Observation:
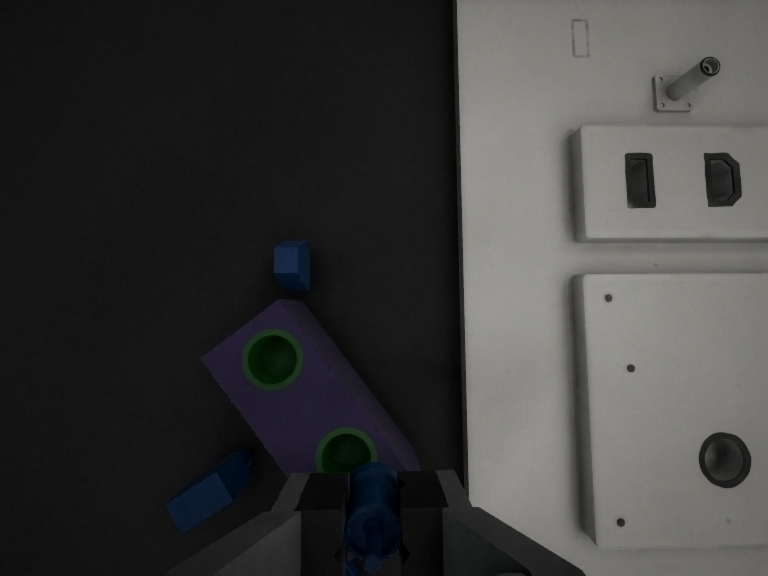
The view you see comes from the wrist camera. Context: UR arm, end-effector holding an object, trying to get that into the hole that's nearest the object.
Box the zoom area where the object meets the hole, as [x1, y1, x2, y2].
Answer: [260, 356, 480, 576]
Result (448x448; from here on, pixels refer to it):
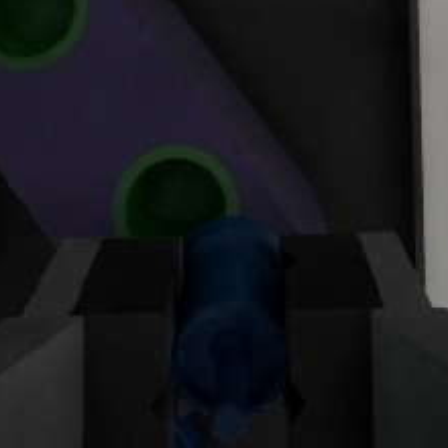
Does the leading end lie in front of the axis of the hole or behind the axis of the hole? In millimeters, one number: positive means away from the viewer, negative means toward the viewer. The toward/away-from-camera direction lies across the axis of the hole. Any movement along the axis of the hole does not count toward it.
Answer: -5
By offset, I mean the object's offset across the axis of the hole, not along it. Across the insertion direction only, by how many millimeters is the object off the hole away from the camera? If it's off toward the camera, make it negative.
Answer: -5 mm
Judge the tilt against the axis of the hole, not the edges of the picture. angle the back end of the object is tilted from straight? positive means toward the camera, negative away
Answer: -6°
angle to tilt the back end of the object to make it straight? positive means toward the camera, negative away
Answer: +6°
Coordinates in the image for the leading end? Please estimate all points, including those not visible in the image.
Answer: (232,266)
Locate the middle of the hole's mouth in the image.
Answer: (175,209)
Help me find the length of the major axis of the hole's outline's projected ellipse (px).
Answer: 104 px
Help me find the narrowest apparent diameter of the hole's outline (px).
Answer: 100 px
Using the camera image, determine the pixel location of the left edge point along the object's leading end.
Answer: (177,260)
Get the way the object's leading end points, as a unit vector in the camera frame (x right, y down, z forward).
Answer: [-0.02, -0.03, 1.00]
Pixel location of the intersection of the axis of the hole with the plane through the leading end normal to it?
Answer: (157,295)
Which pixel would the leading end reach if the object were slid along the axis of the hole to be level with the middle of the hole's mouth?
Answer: (234,187)
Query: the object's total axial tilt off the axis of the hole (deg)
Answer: 6 degrees
